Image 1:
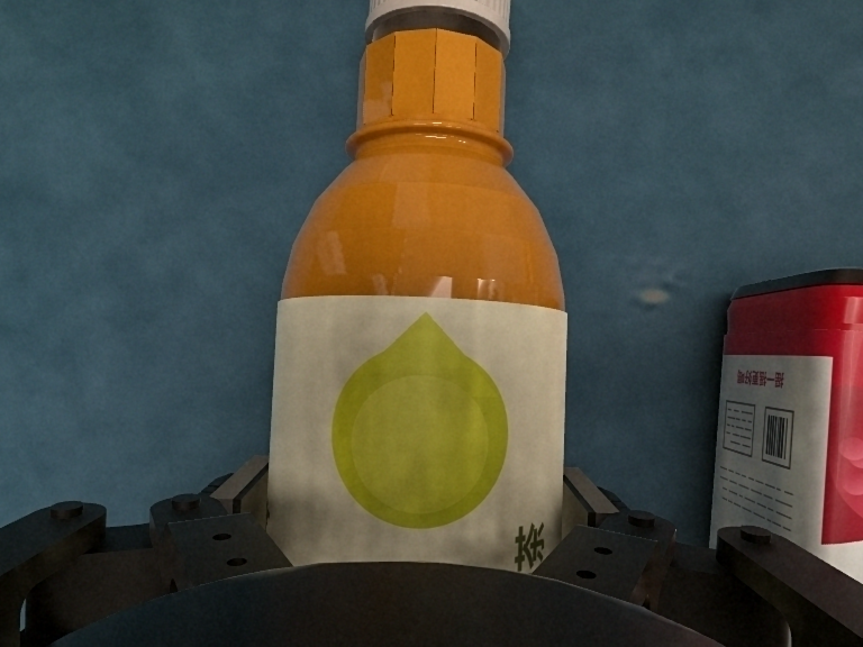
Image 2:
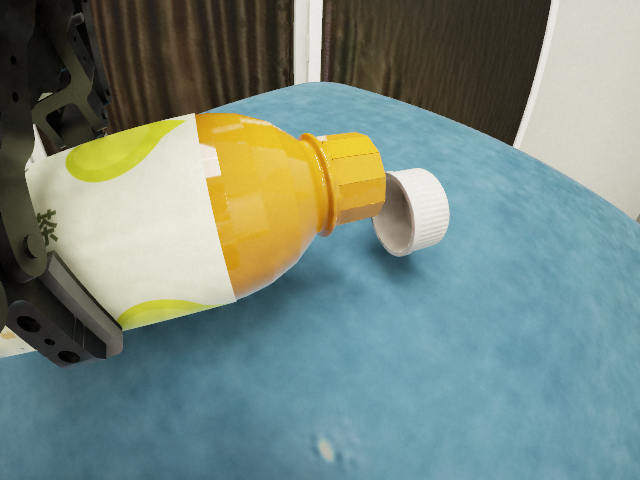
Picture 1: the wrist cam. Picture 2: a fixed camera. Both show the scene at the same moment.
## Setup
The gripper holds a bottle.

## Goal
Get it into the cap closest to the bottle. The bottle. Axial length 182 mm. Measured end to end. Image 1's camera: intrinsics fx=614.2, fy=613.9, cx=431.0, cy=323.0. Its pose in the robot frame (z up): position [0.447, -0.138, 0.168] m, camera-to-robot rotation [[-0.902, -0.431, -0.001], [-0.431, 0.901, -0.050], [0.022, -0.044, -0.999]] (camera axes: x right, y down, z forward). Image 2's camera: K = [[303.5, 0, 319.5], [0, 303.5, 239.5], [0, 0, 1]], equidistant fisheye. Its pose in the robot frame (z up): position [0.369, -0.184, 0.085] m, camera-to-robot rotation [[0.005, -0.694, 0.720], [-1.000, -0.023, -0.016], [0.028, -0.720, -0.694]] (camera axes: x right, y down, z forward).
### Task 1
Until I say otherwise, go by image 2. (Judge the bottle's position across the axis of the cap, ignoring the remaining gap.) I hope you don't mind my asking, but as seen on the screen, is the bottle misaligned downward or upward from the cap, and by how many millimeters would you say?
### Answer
Upward, 19 mm

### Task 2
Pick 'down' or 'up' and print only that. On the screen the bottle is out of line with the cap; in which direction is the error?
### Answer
up

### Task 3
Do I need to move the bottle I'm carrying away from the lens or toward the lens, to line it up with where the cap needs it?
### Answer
I need to move it away from the lens.

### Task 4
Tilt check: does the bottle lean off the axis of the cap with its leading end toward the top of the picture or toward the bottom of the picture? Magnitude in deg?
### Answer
up, 1°

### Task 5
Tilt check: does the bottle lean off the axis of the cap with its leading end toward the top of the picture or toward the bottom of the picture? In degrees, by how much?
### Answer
up, 1°

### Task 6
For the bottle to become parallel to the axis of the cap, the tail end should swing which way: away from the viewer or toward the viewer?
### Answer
away
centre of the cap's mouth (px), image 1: (436, 46)
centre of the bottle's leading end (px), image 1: (433, 67)
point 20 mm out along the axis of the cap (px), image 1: (431, 115)
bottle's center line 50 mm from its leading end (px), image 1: (425, 271)
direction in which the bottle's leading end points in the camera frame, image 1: [0.04, -1.00, 0.06]
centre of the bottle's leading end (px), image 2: (361, 175)
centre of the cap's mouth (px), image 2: (389, 215)
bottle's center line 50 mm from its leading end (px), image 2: (238, 201)
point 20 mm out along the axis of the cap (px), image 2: (351, 223)
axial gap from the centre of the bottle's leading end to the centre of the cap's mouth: 18 mm
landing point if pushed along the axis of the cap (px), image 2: (398, 169)

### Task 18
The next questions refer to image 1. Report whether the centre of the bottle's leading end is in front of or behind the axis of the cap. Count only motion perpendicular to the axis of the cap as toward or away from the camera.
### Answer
in front

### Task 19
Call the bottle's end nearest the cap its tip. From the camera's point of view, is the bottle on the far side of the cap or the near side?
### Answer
The near side
